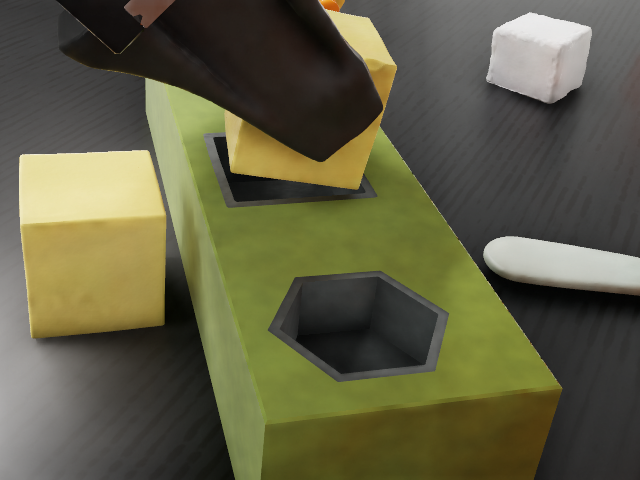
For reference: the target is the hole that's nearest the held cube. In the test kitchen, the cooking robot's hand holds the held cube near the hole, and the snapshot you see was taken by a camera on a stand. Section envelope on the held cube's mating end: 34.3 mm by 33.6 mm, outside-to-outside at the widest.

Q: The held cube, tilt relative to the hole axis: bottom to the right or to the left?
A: left
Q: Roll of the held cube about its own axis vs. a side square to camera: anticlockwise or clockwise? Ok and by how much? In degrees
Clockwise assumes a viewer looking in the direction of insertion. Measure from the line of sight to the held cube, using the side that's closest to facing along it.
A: anticlockwise, 13 degrees
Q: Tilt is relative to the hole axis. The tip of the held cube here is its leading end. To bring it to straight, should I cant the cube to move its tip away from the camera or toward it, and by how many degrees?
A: Tip away from the camera, 2°
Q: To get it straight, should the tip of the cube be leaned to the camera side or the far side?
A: Lean it 2° to the far side.
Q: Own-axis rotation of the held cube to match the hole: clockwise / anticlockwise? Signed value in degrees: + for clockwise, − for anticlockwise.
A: -7
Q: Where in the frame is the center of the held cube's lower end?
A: [288, 151]
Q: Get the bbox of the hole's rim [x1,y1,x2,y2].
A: [211, 132, 367, 201]
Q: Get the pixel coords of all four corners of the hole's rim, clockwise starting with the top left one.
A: [211, 136], [330, 132], [367, 194], [234, 201]
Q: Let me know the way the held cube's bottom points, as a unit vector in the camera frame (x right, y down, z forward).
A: [-0.24, 0.83, 0.51]
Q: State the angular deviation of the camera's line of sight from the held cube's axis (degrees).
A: 64 degrees
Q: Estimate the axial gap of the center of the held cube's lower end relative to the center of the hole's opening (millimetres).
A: 4.1 mm
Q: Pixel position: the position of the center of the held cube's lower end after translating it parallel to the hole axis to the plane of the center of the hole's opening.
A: [287, 164]
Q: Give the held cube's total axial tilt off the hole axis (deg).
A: 9 degrees
